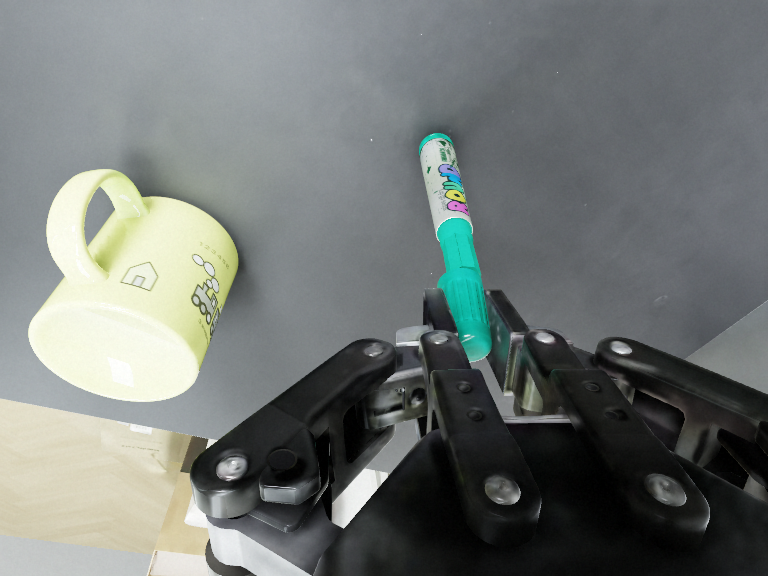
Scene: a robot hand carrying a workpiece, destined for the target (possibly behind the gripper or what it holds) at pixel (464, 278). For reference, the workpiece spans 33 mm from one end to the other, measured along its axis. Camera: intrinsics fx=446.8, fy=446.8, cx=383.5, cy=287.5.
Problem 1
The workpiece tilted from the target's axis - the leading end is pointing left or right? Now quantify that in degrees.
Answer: Right, 1°

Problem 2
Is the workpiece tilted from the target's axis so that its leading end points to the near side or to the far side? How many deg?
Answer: Near side, 1°

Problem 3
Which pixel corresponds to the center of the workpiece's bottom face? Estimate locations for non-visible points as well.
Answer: (459, 284)

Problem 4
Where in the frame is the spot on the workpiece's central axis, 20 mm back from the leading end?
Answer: (465, 323)

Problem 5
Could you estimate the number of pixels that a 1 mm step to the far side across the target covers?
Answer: 1.9

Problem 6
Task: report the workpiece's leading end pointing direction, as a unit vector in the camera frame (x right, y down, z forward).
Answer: [0.01, -0.69, 0.73]

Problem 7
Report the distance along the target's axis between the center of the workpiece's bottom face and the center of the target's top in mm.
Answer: 4.5 mm

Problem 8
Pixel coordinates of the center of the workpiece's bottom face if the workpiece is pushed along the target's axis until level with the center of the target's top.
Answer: (457, 276)

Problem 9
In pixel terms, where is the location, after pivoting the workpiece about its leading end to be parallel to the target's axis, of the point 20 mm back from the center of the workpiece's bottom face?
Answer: (466, 322)

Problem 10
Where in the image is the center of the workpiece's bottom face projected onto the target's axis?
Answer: (466, 286)
